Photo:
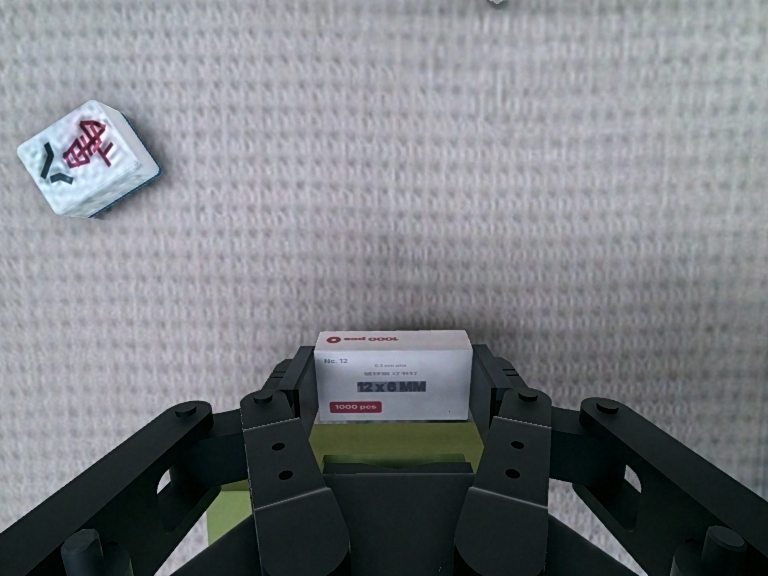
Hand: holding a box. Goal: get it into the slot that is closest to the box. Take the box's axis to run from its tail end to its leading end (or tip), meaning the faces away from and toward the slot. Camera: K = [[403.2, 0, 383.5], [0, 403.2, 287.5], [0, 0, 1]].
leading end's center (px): x=393, y=407
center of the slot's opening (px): x=393, y=466
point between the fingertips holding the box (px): x=393, y=371
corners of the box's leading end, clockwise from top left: x=325, y=396, x=461, y=395, x=468, y=420, x=319, y=421
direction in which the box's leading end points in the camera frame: [0.01, 0.93, 0.37]
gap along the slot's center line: 27.3 mm
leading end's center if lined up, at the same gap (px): x=393, y=402

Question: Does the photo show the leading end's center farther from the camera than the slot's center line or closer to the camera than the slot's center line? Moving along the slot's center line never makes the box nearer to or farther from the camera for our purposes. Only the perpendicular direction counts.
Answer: closer

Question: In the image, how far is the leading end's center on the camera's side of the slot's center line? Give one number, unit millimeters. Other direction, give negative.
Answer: 5.3

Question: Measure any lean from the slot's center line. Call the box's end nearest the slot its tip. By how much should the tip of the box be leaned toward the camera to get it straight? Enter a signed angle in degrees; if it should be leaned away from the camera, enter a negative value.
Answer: 15°
